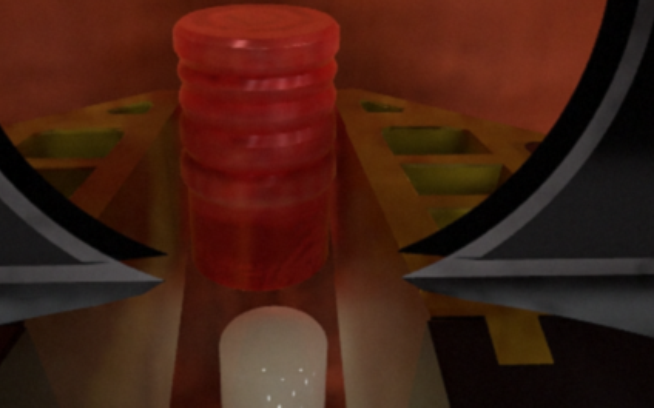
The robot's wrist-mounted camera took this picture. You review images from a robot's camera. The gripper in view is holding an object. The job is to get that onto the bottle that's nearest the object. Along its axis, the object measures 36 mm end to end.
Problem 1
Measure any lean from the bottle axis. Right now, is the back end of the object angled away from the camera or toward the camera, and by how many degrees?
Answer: Away from the camera, 3.8 degrees

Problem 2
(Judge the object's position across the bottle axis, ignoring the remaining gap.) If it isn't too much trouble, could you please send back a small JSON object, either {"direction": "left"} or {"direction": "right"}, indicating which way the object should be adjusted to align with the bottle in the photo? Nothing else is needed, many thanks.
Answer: {"direction": "right"}

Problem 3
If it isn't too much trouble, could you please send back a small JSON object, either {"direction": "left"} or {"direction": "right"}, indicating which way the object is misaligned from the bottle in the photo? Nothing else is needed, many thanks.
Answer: {"direction": "left"}

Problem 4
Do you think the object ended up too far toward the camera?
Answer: Yes

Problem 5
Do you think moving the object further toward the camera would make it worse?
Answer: Yes

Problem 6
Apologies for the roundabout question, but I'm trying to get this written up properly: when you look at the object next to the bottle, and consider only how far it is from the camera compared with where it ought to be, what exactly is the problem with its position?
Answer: It's too close to the camera
